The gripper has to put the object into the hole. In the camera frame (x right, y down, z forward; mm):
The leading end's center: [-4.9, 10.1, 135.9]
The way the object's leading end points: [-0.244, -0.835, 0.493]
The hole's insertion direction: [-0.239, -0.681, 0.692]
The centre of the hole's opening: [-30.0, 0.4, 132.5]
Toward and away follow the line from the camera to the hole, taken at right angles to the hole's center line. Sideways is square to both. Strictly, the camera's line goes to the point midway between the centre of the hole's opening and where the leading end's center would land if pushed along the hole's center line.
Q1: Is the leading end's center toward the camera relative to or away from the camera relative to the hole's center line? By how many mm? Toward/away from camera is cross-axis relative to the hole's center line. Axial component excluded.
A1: 10.5 mm away
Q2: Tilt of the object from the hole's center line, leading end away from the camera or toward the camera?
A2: Toward
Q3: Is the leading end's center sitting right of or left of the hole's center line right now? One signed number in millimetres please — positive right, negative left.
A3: 22.9
